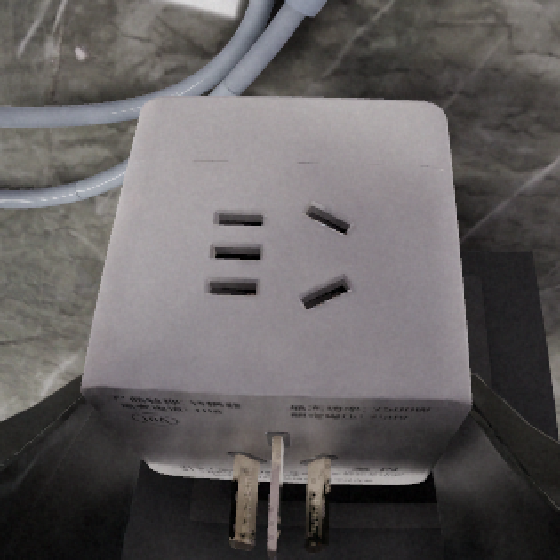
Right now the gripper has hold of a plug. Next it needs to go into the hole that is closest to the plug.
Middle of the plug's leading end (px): (293, 362)
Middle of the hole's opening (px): (348, 390)
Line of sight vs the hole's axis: 25 deg
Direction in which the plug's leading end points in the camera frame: [-0.01, 0.52, 0.85]
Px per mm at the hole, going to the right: 3.9
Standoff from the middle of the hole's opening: 16.3 mm
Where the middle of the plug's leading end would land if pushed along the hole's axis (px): (298, 391)

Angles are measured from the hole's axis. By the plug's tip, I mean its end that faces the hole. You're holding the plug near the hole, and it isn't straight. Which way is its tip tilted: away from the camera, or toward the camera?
away

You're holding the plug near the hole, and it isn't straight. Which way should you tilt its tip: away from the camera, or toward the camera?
toward

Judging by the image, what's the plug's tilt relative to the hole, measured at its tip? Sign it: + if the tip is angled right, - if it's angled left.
-2°

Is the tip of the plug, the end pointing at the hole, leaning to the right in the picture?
No

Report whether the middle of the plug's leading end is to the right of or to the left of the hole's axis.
Left
